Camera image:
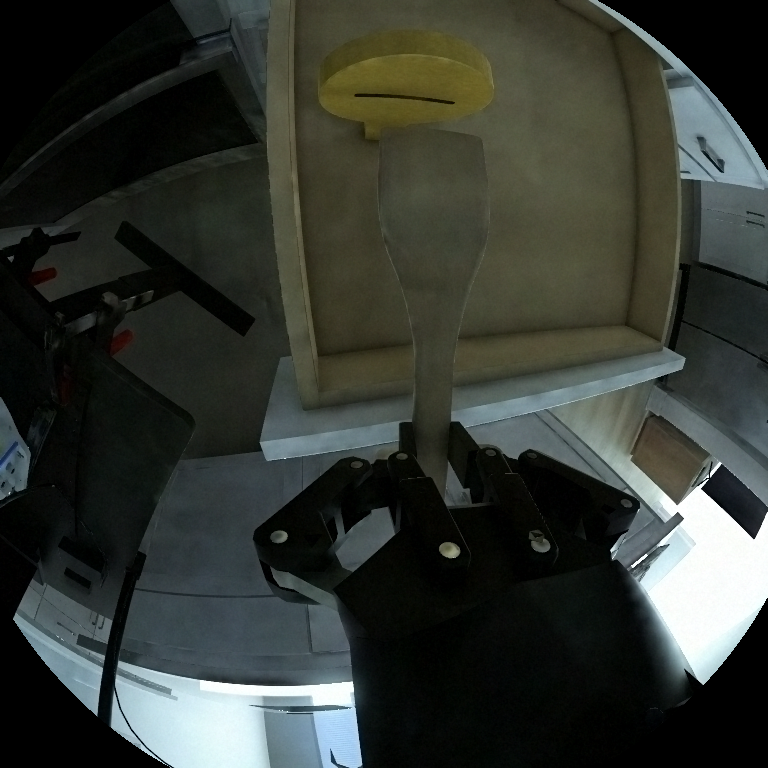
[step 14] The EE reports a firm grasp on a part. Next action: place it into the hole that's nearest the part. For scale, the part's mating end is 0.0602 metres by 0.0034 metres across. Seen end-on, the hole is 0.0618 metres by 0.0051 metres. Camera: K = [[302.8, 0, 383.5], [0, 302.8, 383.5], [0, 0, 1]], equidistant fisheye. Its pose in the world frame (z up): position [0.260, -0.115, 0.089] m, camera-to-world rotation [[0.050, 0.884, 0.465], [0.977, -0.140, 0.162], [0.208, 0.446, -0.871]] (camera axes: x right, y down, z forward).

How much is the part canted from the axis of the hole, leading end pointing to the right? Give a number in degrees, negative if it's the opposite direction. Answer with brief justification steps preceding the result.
Leading end at (432, 129)
50 mm back along its center line: (435, 202)
If it were straight, that would be at (436, 207)
The difference has a component of 1.8 px to the left
At about 1.8 px/mm, that's 1.8 / 1.8 = 1.0 mm
Its tail end leans asin(1.0 / 50) = 1° that way, so its leading end points to the right
Answer: 1

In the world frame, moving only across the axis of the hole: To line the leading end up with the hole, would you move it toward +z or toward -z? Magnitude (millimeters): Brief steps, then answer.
Move to the right ≈ -13.6 mm, along [0.00, 0.94, 0.34]
Move further from the camera ≈ 2.9 mm, along [0.00, 0.34, -0.94]
z: -13.6 × 0.34 + 2.9 × -0.94 = -7.4 mm
Answer: 7.4 mm -z

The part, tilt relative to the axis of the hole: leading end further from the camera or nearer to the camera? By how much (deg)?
15° further

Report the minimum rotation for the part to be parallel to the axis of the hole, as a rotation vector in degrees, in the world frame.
[0, 14, 6]

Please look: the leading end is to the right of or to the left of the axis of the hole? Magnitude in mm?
13.6 mm right

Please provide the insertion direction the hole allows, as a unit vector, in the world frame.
[-1.00, 0.00, 0.00]

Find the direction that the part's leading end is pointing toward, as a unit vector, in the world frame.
[-0.96, 0.11, -0.24]

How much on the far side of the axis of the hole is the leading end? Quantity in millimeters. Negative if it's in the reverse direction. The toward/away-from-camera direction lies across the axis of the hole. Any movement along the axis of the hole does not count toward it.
-2.9

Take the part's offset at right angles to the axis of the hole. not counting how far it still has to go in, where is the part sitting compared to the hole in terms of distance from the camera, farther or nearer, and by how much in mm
nearer, 2.9 mm

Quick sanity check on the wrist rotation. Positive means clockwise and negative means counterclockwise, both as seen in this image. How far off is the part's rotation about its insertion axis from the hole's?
-10°

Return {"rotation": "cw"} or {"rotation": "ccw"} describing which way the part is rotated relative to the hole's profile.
{"rotation": "ccw"}

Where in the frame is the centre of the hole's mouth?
(406, 97)

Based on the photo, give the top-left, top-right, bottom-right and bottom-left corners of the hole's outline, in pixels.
(354, 93), (456, 102), (452, 104), (353, 97)

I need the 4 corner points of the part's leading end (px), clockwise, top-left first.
(384, 124), (478, 134), (476, 136), (384, 127)

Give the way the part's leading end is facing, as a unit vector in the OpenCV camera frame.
[0.01, -0.98, -0.22]

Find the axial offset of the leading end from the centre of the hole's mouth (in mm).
24.8

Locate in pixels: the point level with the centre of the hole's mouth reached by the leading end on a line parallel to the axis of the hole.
(429, 94)
